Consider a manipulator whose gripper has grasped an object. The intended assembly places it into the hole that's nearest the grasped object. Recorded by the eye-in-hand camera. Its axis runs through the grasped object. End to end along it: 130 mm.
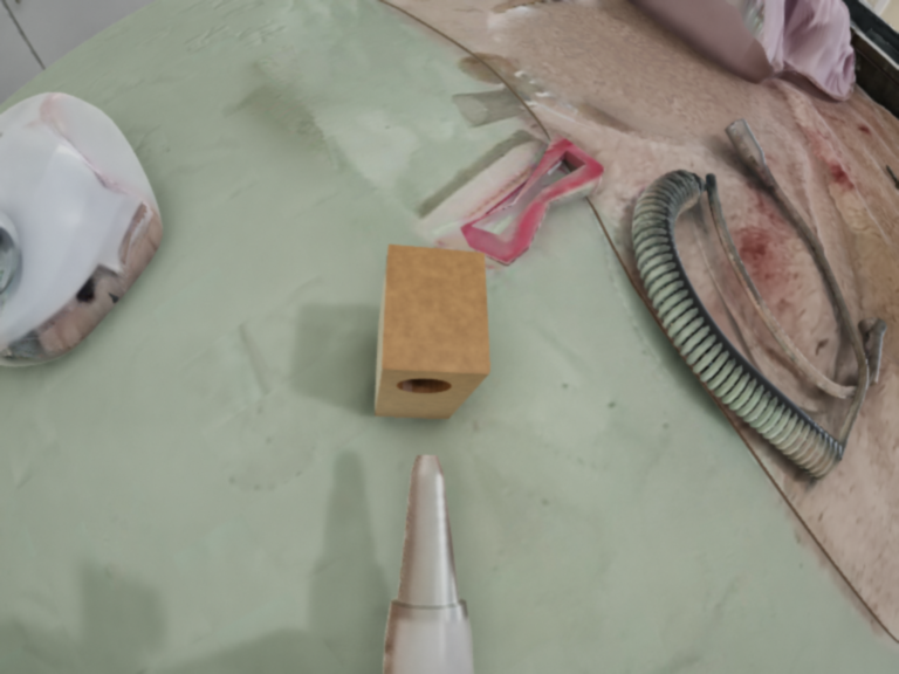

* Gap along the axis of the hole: 16.6 mm
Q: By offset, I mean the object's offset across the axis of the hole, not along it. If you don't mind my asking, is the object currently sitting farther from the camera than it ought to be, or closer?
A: farther
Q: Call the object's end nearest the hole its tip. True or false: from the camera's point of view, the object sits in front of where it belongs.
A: False
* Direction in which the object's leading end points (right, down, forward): [-0.01, -0.93, 0.37]
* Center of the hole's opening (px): x=424, y=386
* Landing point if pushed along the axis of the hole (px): x=427, y=389
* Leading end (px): x=426, y=455
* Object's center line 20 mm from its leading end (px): x=426, y=539
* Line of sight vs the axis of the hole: 73.9°
